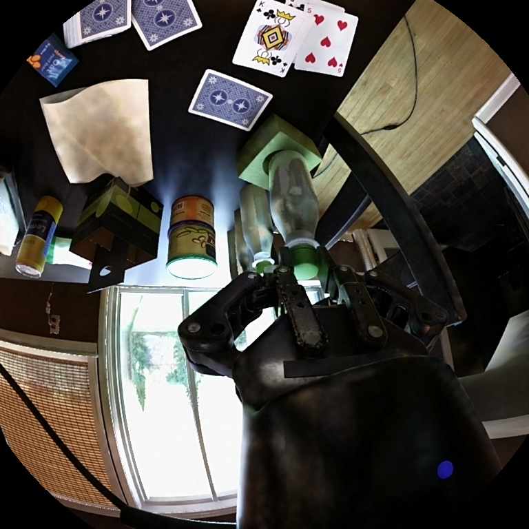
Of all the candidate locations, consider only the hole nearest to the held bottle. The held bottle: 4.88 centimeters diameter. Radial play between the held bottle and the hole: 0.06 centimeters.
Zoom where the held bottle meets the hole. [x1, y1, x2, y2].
[230, 110, 400, 280]
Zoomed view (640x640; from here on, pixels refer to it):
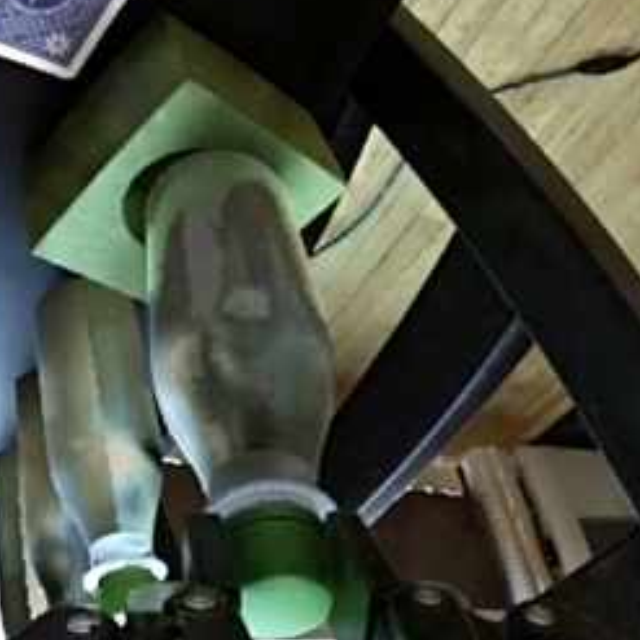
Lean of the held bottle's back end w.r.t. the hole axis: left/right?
Left
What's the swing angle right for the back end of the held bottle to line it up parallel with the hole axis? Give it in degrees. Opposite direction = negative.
4
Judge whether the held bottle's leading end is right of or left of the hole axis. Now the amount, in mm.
7.3 mm right
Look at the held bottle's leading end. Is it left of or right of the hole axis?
Right
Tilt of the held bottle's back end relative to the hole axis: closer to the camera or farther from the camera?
Closer
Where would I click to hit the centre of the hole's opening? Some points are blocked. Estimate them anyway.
x=192, y=204
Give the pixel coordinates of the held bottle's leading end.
x=217, y=213
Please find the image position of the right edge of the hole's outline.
x=261, y=184
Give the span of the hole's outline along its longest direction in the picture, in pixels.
143
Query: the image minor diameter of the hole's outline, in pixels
105
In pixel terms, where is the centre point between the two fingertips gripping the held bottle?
x=269, y=554
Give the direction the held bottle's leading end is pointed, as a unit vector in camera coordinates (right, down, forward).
[0.00, -0.81, 0.59]
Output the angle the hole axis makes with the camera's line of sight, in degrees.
41
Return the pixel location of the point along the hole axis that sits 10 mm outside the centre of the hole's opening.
x=198, y=222
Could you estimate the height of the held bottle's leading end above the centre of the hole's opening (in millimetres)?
7.4
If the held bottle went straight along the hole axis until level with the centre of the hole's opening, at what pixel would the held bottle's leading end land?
x=213, y=200
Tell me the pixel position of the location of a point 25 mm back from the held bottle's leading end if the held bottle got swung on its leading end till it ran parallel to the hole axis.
x=234, y=261
